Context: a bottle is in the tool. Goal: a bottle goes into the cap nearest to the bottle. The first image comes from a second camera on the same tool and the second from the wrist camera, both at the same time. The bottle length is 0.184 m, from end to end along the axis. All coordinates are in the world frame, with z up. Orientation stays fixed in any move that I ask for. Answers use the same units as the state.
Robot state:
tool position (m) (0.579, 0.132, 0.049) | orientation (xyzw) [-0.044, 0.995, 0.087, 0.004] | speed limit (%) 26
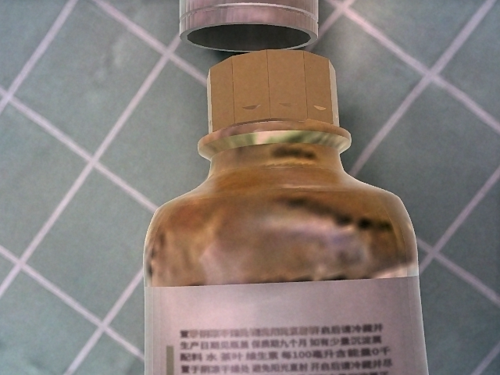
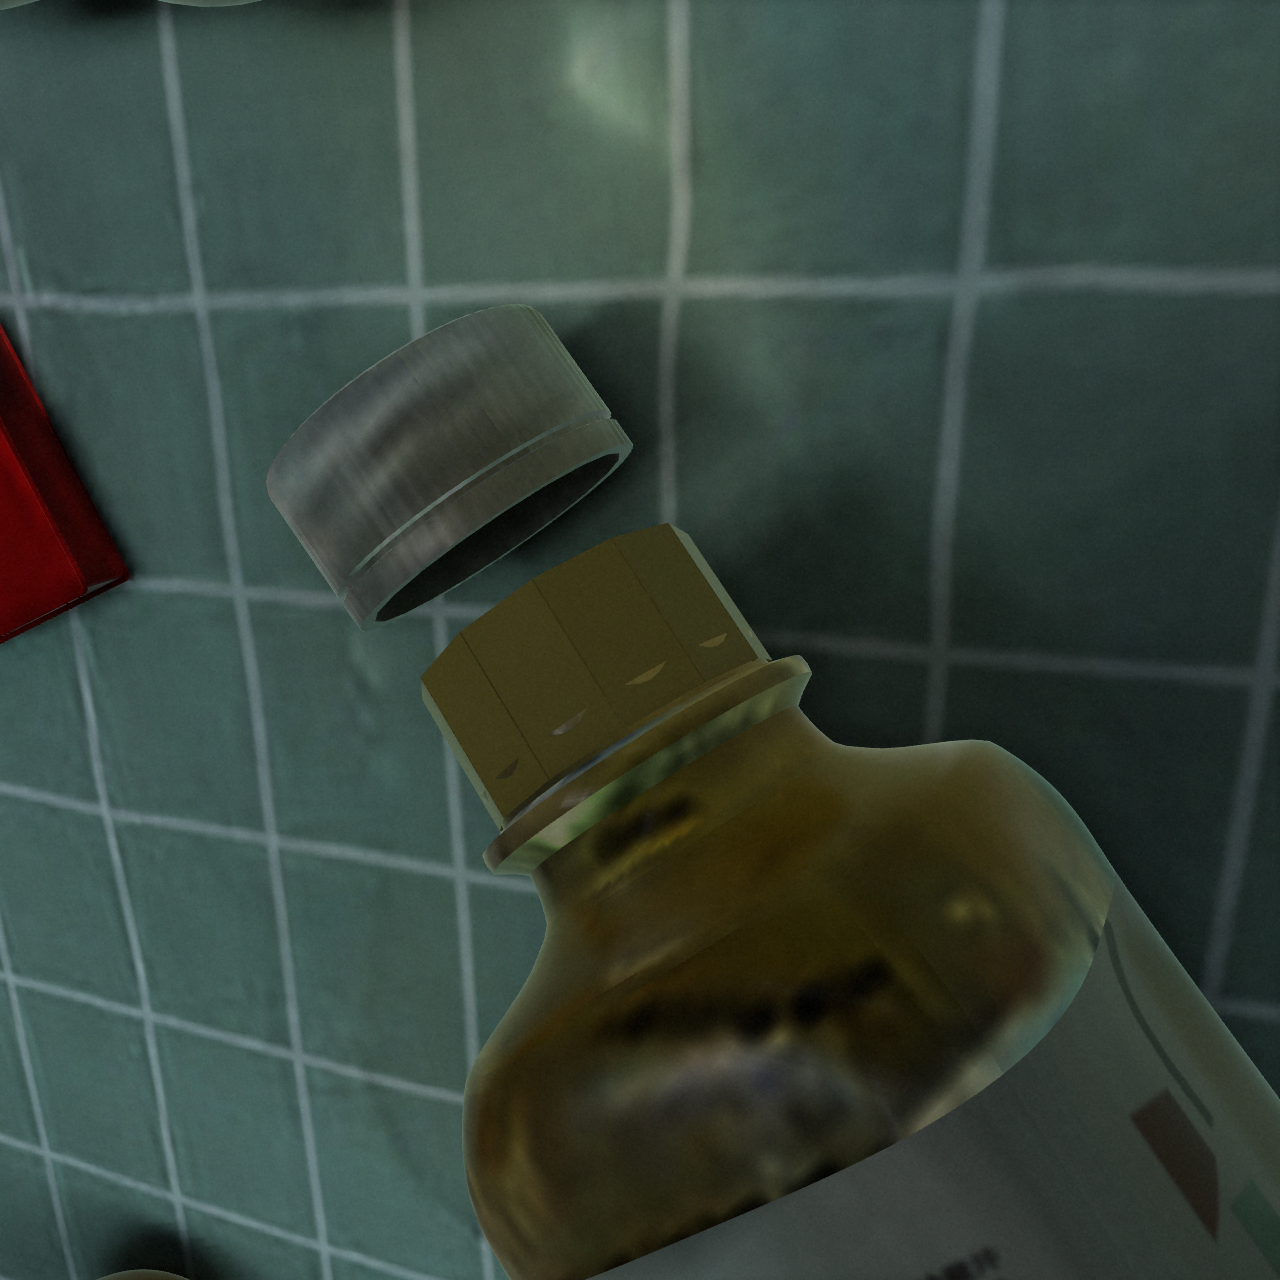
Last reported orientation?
[-0.044, 0.995, 0.087, 0.004]
